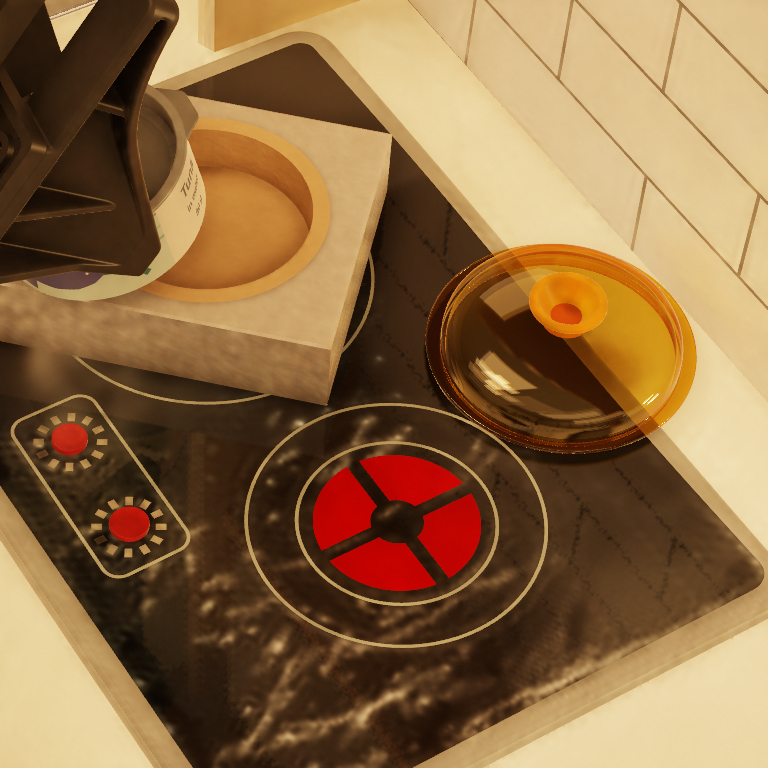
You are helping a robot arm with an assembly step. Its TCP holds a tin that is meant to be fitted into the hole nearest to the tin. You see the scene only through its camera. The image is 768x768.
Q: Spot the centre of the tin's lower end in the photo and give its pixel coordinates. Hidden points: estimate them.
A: (103, 215)

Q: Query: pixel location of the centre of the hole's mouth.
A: (204, 207)

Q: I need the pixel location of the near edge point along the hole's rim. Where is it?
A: (206, 289)

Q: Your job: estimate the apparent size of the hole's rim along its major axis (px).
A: 218

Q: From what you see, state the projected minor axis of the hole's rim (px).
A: 159

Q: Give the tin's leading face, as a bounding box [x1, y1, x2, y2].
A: [1, 133, 205, 300]

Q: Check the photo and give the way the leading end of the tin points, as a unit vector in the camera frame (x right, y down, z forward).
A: [0.17, 0.56, 0.81]

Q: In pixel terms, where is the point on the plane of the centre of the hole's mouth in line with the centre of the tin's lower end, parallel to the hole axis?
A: (103, 234)

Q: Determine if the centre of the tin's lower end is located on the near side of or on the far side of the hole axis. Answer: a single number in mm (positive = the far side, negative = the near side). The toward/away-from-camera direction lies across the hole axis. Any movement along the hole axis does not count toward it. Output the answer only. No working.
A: -11.4

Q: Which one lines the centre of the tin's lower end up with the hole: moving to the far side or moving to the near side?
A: Far side

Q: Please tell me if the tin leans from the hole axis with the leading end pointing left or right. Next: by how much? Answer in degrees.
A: 13.7° right

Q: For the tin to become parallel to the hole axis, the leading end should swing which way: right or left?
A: Left

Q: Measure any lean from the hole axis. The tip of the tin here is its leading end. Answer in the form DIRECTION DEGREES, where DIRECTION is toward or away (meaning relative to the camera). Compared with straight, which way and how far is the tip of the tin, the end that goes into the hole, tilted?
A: away 4.3

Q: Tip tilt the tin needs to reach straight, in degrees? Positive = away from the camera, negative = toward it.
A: -4.3°
